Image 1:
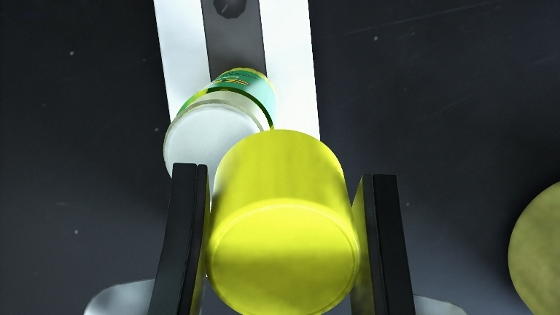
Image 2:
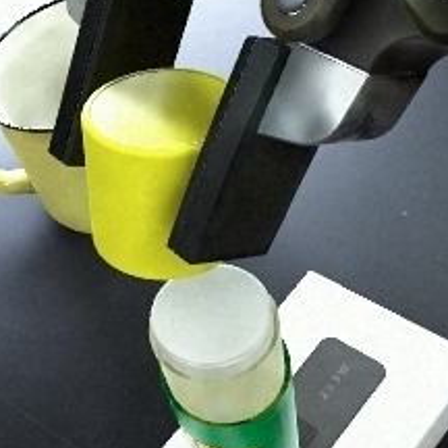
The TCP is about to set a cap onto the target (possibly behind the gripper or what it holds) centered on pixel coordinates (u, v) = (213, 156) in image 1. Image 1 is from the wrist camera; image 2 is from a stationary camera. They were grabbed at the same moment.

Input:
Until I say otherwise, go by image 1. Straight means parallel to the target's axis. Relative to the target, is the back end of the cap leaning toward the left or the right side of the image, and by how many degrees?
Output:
Toward the right side, 2 degrees

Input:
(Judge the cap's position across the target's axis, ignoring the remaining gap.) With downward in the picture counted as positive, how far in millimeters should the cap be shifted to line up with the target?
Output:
-5.5 mm

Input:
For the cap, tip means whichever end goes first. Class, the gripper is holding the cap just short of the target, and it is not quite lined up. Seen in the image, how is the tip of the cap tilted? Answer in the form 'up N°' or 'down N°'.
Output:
up 16°

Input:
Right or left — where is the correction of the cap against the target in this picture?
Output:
Left

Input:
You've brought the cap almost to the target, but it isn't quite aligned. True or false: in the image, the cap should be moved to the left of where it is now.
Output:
True

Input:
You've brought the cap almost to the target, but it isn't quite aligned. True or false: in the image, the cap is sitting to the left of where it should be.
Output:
False
